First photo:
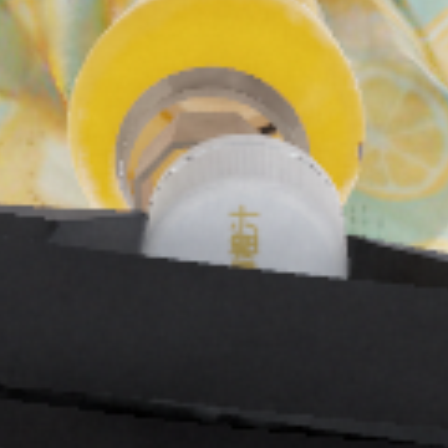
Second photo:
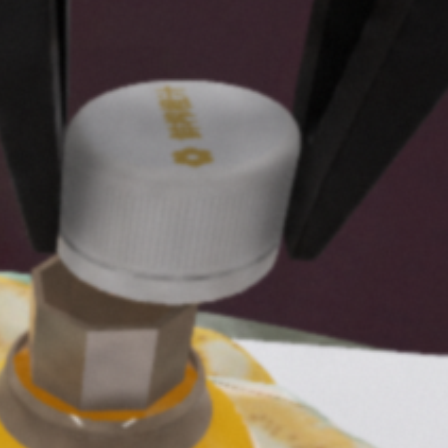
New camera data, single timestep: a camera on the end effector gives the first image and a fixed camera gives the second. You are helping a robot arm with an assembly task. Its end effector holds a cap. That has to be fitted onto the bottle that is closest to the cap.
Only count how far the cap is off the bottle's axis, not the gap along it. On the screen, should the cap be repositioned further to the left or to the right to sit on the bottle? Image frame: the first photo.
It should be repositioned further to the left.
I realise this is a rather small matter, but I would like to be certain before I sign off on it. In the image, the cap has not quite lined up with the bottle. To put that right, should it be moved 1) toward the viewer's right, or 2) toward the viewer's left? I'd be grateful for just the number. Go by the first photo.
2
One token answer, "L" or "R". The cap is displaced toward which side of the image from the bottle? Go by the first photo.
R
